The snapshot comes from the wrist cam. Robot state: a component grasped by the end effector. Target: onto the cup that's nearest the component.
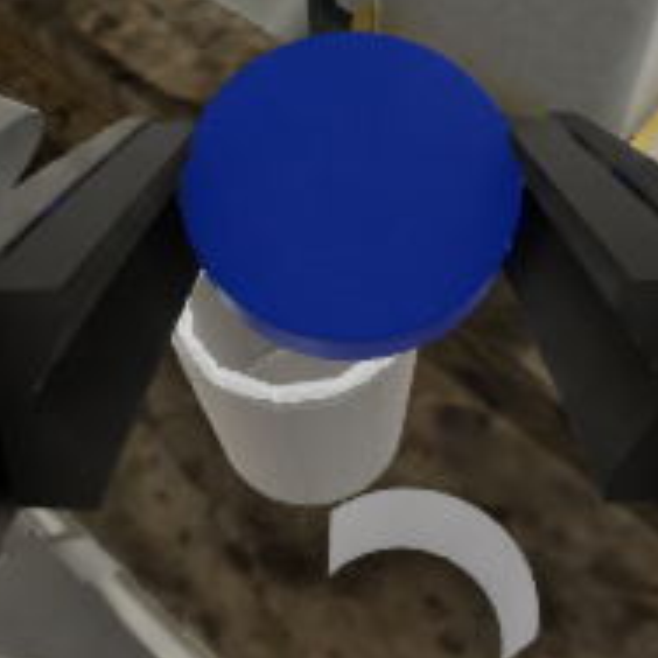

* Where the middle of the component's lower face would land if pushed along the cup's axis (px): x=353, y=287
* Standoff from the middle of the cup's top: 22.0 mm
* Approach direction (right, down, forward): [-0.02, 0.50, 0.87]
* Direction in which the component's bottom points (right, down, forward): [-0.03, 0.26, 0.97]
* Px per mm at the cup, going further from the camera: 5.2
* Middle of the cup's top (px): x=293, y=284
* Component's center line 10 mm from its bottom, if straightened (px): x=350, y=157
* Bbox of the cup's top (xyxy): [175, 191, 413, 392]

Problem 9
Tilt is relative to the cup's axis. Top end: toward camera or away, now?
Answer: toward

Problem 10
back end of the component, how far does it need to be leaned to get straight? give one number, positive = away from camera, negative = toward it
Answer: +15°

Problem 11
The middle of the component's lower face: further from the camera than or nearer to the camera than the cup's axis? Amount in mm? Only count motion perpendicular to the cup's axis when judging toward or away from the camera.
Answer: 1.5 mm nearer

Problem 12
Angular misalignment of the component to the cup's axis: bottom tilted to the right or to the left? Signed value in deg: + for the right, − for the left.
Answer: 1
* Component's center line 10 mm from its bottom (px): x=350, y=174
